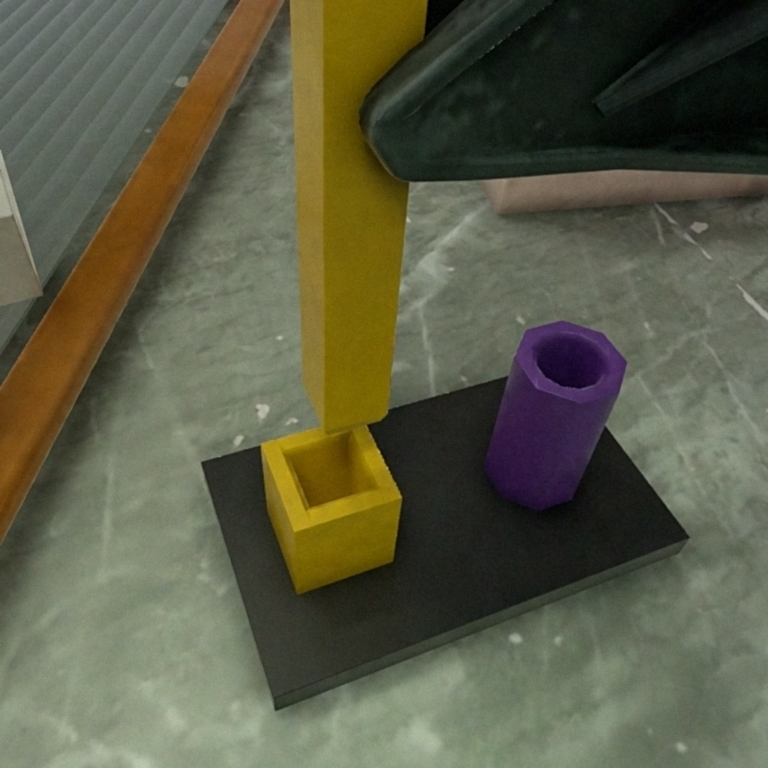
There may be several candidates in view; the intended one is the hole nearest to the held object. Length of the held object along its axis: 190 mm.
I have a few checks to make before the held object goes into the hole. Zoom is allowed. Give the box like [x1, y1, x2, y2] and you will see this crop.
[140, 220, 490, 570]
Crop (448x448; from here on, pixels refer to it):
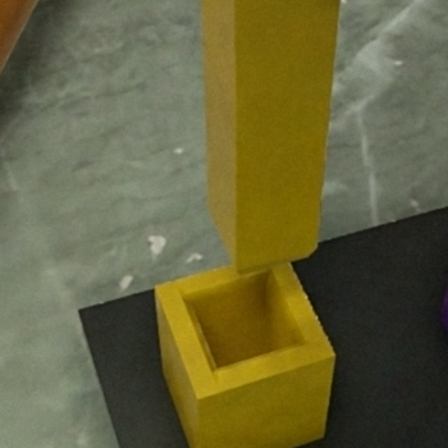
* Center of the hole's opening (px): x=243, y=319
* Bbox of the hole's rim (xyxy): [184, 272, 303, 370]
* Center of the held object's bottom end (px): x=261, y=240
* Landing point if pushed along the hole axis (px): x=259, y=317
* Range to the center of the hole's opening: 17.6 cm

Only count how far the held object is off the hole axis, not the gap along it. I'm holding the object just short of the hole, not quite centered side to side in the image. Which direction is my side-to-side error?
Rightward.
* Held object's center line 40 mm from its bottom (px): x=267, y=48
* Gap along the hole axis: 22.1 mm
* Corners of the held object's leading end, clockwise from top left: x=211, y=222, x=283, y=203, x=312, y=258, x=237, y=279

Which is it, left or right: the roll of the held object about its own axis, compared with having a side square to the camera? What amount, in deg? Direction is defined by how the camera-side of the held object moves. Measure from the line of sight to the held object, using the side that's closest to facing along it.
Right, 22°
